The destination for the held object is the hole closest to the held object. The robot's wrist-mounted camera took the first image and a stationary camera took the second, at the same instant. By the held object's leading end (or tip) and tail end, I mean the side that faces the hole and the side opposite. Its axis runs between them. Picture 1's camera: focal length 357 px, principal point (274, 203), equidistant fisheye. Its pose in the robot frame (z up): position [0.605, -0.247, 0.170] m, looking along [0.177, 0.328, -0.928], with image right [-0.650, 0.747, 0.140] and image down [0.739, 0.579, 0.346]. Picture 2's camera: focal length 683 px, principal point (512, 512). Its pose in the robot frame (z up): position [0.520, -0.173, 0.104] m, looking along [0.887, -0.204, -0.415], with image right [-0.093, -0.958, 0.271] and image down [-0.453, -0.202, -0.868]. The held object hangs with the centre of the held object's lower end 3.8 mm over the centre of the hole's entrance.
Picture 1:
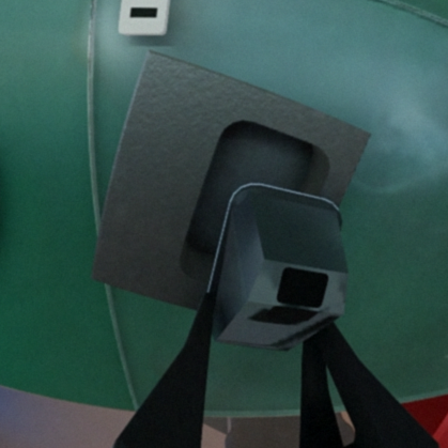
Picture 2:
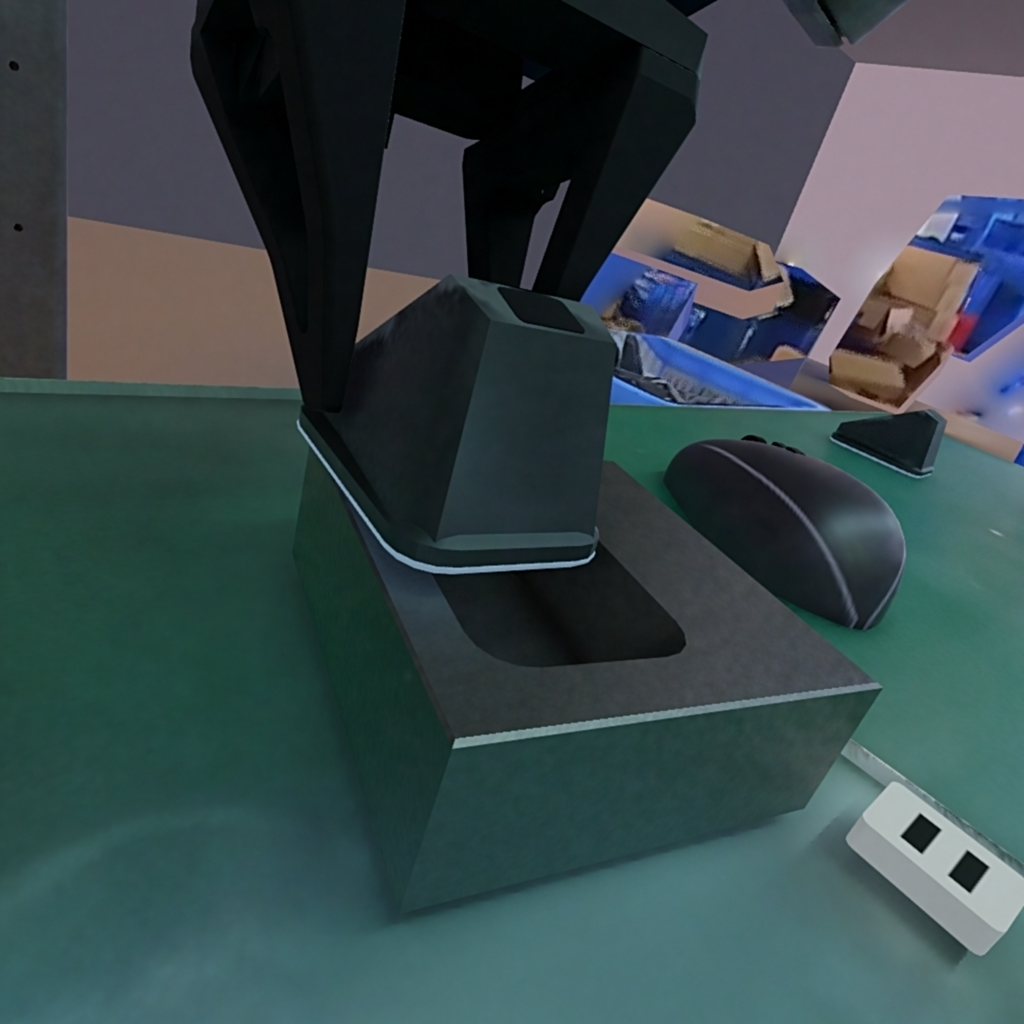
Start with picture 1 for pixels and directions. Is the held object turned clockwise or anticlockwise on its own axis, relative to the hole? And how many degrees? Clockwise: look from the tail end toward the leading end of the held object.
anticlockwise, 5.8°
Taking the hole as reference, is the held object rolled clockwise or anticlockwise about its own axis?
anticlockwise
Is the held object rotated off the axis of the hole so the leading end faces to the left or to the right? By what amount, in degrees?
right, 1.3°
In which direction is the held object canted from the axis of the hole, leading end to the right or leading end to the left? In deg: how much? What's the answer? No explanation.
right, 1.3°
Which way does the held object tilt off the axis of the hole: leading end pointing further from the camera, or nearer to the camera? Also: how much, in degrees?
nearer, 1.4°
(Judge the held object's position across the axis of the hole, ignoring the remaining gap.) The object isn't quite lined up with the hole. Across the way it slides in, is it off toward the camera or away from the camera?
away
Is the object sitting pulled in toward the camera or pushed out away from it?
Pushed out away from the camera, 22 mm.
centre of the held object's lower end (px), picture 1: (267, 268)
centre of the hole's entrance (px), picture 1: (251, 217)
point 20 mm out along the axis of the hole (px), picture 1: (256, 239)
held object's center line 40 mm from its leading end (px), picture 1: (281, 333)
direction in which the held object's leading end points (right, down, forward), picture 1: [-0.12, -0.37, 0.92]
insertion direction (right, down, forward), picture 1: [-0.14, -0.35, 0.93]
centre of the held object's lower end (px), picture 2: (434, 486)
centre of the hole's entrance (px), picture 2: (518, 547)
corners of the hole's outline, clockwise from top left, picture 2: (369, 463), (537, 476), (707, 653), (486, 672)
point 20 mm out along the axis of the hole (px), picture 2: (547, 459)
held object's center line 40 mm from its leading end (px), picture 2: (480, 298)
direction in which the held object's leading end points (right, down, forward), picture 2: [-0.26, 0.88, 0.39]
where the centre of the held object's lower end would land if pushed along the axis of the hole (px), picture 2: (430, 501)
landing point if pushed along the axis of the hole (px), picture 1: (266, 263)
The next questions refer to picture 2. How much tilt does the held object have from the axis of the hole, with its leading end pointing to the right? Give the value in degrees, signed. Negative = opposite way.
0.6
